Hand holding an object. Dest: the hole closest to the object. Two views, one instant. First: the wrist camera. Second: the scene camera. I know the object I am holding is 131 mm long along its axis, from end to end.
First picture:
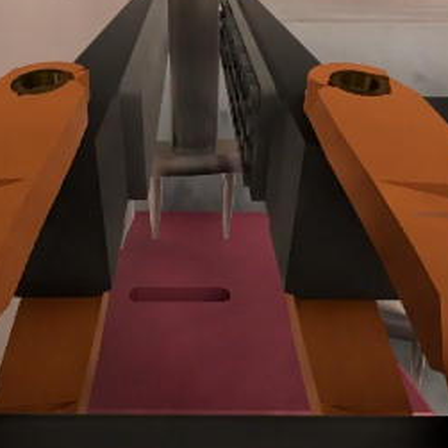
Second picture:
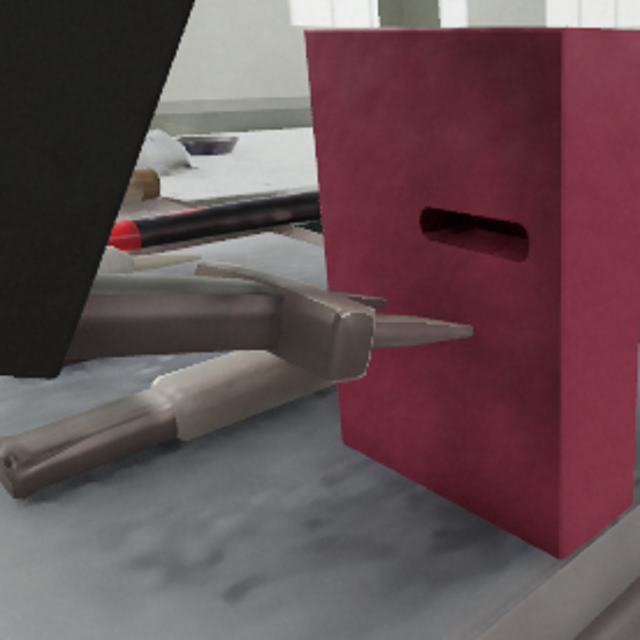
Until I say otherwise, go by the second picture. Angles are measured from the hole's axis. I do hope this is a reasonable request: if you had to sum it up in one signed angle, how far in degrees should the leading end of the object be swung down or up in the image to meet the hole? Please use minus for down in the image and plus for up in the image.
+14°
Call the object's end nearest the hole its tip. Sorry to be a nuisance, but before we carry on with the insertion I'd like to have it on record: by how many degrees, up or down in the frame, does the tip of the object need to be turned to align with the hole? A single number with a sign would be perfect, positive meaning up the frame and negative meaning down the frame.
+14°
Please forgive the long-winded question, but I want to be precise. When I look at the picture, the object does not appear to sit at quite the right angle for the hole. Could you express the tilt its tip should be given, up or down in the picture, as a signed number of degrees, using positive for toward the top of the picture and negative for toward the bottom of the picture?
+14°
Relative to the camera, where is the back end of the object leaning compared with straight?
Toward the camera
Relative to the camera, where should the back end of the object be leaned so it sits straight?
Away from the camera
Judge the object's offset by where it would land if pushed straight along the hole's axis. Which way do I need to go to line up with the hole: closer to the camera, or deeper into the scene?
Closer to the camera.
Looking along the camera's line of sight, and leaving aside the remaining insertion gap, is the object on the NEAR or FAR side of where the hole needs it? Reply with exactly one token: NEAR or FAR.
FAR
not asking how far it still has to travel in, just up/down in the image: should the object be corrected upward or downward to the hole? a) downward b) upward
b
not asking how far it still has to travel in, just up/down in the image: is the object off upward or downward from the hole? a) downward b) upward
a
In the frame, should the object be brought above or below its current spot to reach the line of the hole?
Above
